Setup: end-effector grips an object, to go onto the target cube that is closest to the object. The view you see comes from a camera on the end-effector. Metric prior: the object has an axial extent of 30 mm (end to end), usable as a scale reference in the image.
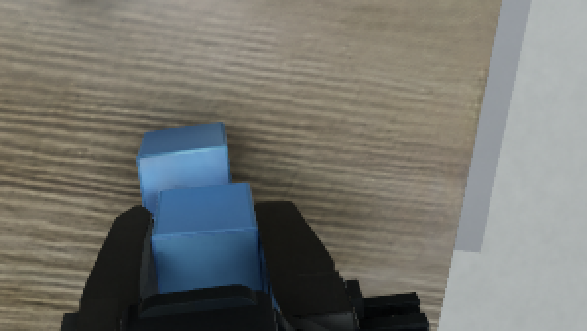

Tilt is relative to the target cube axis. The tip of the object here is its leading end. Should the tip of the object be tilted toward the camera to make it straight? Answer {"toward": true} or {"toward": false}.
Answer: {"toward": false}
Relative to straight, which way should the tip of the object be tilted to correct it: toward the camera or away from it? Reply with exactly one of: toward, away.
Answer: away
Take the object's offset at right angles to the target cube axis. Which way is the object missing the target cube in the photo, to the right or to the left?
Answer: It's missing it to the right.
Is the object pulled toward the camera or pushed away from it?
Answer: pushed
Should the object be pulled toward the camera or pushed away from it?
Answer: pulled
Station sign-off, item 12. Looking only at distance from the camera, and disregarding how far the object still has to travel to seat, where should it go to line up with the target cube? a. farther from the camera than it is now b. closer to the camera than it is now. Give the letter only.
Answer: b
